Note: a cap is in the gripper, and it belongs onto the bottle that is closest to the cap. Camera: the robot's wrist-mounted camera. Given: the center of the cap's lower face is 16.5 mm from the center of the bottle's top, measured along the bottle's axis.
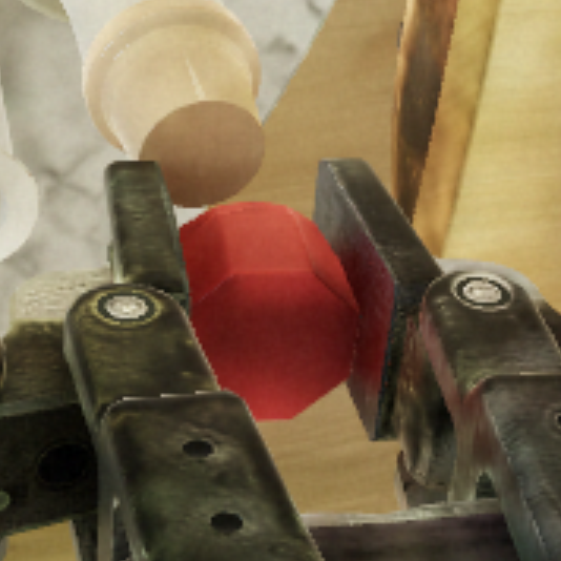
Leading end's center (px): [243, 278]
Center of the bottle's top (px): [202, 156]
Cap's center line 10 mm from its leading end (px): [256, 326]
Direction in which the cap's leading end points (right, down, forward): [-0.08, -0.43, 0.90]
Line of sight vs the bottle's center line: 37°
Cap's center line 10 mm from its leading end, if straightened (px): [263, 330]
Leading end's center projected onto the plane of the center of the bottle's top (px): [213, 203]
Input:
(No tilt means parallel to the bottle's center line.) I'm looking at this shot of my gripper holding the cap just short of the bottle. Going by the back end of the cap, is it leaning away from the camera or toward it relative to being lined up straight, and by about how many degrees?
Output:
Toward the camera, 6°
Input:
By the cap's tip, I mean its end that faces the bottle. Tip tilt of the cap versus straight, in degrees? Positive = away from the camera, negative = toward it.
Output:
+6°
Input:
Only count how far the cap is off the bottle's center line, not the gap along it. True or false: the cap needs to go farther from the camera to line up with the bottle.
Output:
False
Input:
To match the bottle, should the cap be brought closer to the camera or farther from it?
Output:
Closer
